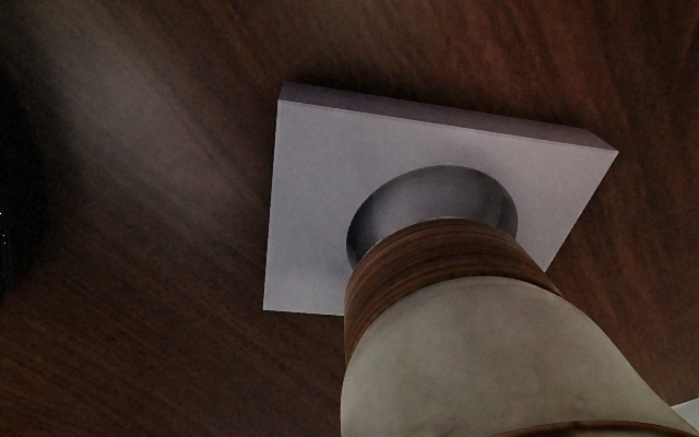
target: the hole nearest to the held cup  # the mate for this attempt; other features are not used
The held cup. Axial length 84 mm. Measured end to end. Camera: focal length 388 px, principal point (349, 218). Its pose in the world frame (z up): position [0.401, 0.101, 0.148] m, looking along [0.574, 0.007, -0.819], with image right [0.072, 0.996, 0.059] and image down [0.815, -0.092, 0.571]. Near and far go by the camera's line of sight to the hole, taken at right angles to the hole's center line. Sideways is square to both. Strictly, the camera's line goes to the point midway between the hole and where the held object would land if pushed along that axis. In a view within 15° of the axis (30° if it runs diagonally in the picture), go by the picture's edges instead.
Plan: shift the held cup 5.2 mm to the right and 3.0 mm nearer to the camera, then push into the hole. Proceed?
No. Tilt the held cup's rear end 8° further from the camera, pivoting on its leading end. Then make that move, and push it straight in.

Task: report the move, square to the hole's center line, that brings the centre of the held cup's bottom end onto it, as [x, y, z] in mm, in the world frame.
[-4.4, 4.1, 0.0]

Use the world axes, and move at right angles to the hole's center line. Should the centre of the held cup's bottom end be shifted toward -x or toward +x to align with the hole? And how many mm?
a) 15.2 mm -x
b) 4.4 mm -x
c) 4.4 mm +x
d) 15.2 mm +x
b

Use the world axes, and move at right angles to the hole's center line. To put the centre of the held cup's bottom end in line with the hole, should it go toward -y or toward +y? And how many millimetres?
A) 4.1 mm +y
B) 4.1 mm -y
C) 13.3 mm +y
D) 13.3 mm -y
A

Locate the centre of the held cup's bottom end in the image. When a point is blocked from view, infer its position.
(435, 292)

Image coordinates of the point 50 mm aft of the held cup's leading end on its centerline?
(479, 410)

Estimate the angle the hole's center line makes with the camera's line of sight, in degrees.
41°

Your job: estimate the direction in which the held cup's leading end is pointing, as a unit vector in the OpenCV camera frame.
[-0.04, -0.45, 0.89]

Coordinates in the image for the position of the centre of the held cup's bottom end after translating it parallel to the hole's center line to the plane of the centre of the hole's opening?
(421, 251)
